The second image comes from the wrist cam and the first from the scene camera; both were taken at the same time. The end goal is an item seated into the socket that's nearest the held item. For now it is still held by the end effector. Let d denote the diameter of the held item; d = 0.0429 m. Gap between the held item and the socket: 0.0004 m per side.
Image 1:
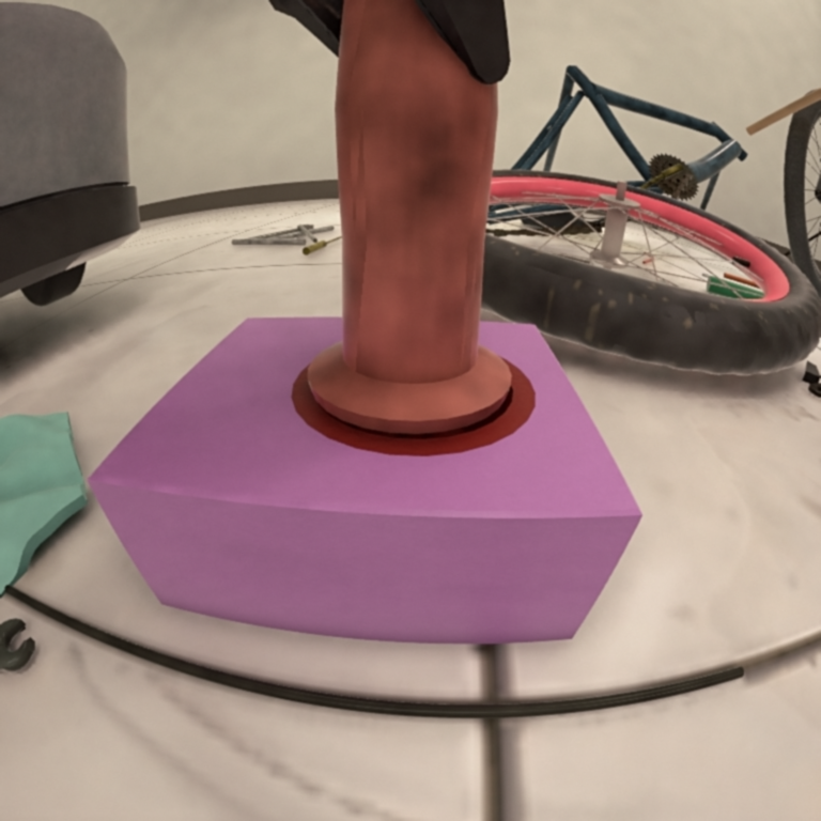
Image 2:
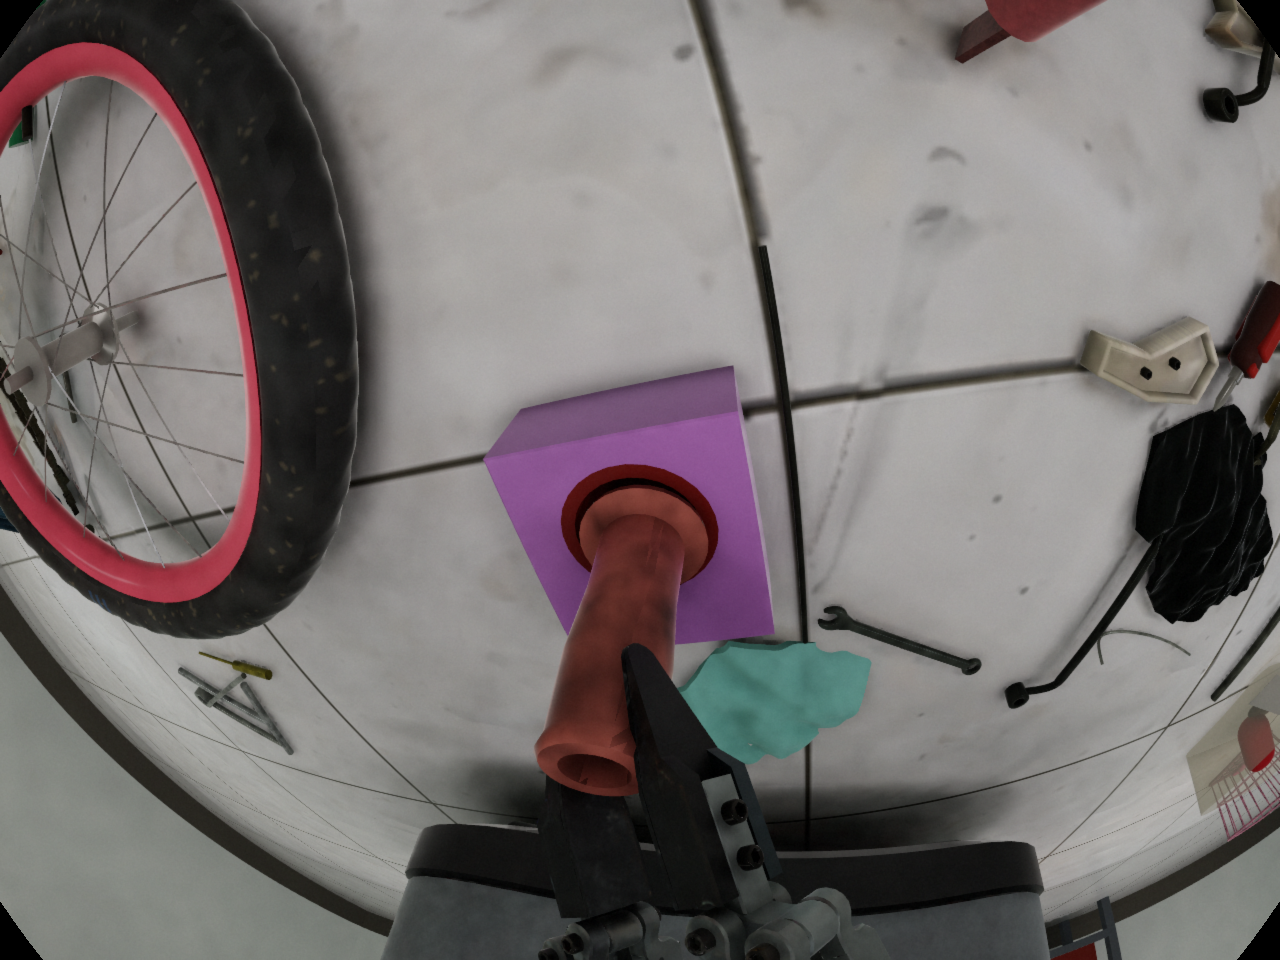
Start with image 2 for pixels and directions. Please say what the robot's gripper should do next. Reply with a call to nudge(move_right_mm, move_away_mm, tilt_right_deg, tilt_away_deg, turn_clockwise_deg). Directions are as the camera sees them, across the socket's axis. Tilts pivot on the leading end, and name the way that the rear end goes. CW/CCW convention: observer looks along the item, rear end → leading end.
nudge(-2.2, -0.1, 0, 0, 0)
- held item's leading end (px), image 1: (409, 378)
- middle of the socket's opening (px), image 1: (413, 381)
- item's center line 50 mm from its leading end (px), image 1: (415, 134)
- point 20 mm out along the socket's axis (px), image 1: (415, 293)
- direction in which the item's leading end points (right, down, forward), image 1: [-0.02, 0.86, 0.52]
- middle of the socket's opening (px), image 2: (638, 533)
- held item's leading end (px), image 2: (644, 537)
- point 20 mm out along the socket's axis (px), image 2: (630, 572)
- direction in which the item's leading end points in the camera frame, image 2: [0.13, -0.52, 0.84]
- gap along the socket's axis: 1.7 mm
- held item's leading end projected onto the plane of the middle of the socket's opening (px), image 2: (644, 534)
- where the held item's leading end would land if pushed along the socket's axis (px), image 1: (409, 385)
